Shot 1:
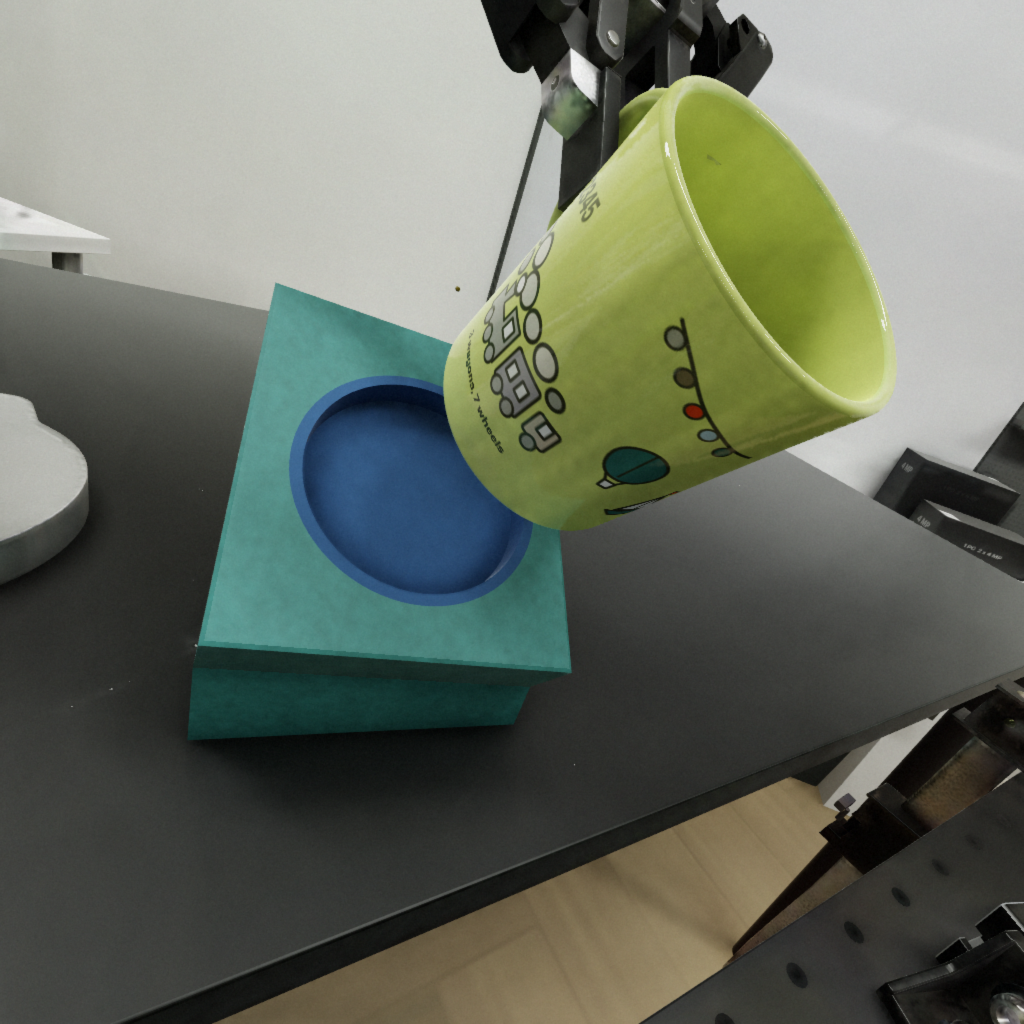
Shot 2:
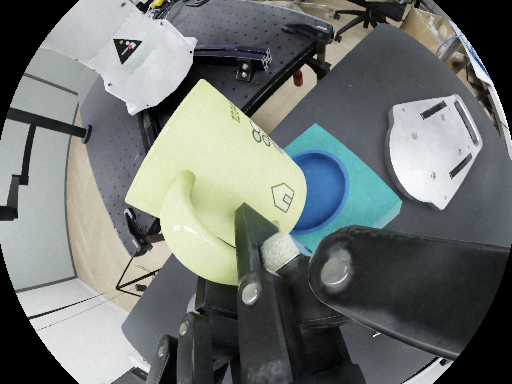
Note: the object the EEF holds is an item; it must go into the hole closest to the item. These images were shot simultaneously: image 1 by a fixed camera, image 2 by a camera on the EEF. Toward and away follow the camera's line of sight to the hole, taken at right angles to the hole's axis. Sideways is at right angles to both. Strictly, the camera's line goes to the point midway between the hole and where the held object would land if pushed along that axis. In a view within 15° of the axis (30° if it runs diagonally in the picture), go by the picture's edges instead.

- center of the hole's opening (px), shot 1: (424, 482)
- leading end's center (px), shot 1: (545, 419)
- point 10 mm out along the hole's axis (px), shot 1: (434, 469)
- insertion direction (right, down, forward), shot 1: [-0.48, 0.41, 0.77]
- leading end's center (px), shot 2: (263, 203)
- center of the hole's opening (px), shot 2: (303, 188)
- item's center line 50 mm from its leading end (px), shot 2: (215, 173)
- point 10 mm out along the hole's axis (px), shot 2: (298, 183)
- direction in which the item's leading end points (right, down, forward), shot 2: [0.68, 0.45, 0.58]
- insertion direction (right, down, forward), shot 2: [0.59, 0.42, 0.68]
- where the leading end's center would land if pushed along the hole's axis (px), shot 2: (284, 217)
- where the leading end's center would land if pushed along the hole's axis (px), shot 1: (497, 468)
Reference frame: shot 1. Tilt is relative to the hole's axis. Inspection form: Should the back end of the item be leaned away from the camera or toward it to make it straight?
The back end should be leaned 3° away from the camera.
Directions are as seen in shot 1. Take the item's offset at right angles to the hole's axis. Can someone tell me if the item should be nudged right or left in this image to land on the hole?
It should be nudged left.
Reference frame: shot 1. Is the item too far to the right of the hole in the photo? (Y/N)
Y
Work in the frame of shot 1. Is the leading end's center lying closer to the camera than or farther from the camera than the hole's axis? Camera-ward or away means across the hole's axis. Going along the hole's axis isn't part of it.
farther
